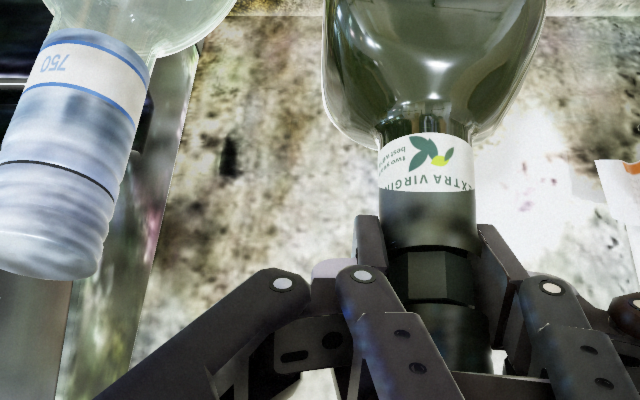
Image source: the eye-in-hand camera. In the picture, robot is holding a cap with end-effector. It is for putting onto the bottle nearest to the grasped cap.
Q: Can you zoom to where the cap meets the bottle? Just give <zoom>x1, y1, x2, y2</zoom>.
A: <zoom>320, 190, 520, 390</zoom>
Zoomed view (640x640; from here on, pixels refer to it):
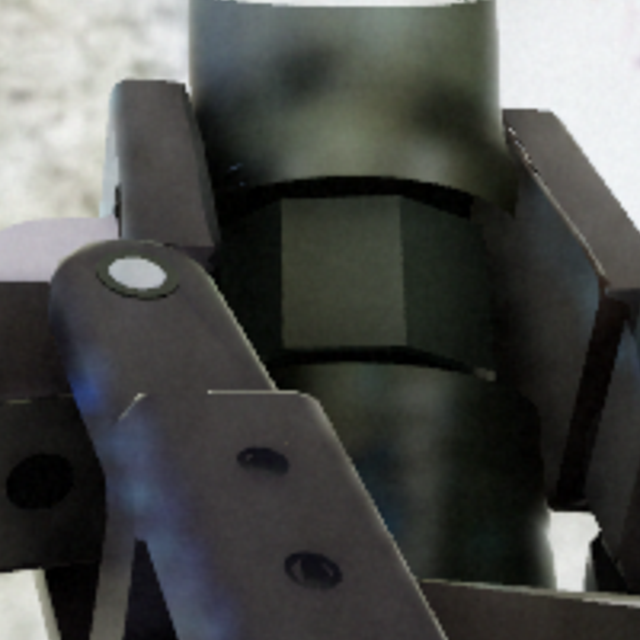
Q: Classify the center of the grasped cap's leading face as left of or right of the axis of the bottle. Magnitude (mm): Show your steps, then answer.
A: Leading end at (351, 419), bottle at (352, 391)
Gap along the axis ≈ 3.4 mm
Pushed straight on, it lands at (350, 380)
Its miss has a component of 2.0 px left
Scale that way ≈ 11.66 px/mm
Offset = 2.0 / 11.66 = 0.2 mm
Final answer: left, 0.2 mm
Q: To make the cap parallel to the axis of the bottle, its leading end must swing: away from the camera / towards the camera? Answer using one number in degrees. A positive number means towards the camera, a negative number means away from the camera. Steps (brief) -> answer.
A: Leading end at (351, 419)
10 mm back along its center line: (356, 537)
If it were straight, that would be at (356, 537)
The difference has a component of 0.1 px away from the camera
At about 2.83 px/mm, that's 0.1 / 2.83 = 0.0 mm
Its rear end leans asin(0.0 / 10) = 0° that way
Final answer: 0
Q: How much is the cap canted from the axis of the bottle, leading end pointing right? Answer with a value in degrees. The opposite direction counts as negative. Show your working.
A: Leading end at (351, 419)
10 mm back along its center line: (356, 537)
If it were straight, that would be at (356, 537)
The difference has a component of 0.7 px right
At about 12.29 px/mm, that's 0.7 / 12.29 = 0.1 mm
Its rear end leans asin(0.1 / 10) = 1° that way, so its leading end points left
Final answer: -1
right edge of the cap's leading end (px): (541, 419)
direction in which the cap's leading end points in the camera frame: [0.06, -0.88, 0.48]
